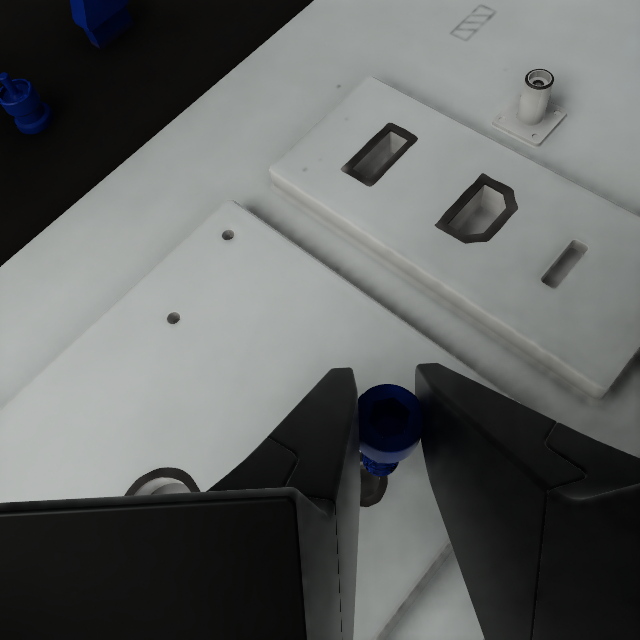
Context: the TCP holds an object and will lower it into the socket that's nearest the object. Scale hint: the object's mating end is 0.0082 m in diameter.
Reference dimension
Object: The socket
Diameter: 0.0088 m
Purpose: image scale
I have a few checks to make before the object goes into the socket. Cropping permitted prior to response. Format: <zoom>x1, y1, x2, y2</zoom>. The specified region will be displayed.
<zoom>330, 360, 460, 490</zoom>
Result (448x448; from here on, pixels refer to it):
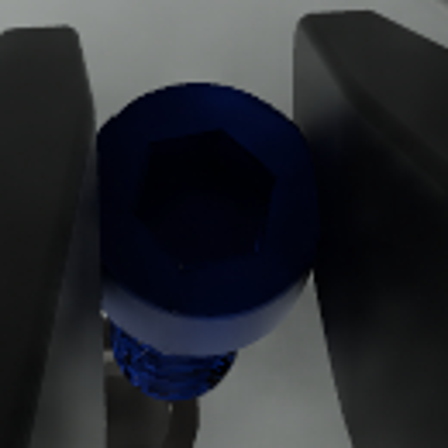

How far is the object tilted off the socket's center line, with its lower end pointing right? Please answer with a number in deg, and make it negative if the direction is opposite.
-5

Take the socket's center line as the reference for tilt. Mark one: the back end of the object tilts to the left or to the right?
right

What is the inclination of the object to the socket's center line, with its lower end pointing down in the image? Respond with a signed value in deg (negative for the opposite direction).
1

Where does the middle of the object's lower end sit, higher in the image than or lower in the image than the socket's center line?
higher

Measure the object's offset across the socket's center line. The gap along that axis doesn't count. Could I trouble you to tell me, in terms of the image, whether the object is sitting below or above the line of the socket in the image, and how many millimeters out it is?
Above, 2 mm

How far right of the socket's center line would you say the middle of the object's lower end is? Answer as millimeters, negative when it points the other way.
5

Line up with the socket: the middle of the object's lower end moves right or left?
left

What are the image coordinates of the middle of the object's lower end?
[173, 336]

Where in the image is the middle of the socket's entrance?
[106, 411]

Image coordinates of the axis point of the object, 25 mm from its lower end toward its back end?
[199, 215]

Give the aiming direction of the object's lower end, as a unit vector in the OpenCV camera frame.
[0.04, 0.46, 0.89]

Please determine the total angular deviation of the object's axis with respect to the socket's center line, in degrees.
5 degrees
